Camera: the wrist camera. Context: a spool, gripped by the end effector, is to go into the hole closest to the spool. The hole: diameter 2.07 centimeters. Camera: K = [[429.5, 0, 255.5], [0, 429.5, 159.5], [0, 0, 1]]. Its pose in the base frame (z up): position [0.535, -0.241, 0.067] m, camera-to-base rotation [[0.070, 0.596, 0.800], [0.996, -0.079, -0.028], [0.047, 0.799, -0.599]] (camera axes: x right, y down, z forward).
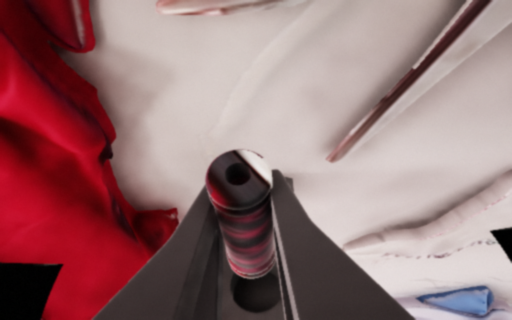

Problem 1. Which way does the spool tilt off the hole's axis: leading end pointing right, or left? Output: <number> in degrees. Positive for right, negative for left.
0
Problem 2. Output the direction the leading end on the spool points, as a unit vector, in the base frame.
[1.00, -0.01, -0.03]
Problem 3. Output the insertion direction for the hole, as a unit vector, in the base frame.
[1.00, 0.00, 0.00]
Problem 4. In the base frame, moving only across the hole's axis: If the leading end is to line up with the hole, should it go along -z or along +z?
+z
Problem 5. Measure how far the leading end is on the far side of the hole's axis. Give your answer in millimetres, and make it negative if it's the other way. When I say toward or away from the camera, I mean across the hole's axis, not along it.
5.5
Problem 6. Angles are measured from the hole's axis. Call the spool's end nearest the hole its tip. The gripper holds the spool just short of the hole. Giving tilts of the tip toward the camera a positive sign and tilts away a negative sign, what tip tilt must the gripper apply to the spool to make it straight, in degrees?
+2°
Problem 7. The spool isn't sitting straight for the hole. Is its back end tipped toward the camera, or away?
Toward
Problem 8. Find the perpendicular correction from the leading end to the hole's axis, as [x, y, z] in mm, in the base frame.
[0.0, 0.5, 5.5]
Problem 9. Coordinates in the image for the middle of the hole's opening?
(257, 285)
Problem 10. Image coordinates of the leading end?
(252, 255)
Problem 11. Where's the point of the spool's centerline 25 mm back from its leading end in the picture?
(246, 224)
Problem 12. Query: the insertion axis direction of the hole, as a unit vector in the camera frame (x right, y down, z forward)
[0.07, 0.60, 0.80]
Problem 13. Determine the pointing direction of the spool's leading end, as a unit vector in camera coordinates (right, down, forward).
[0.06, 0.57, 0.82]
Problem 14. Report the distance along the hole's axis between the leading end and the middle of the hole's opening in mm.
14.9 mm
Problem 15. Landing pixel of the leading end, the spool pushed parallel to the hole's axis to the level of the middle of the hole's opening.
(255, 271)
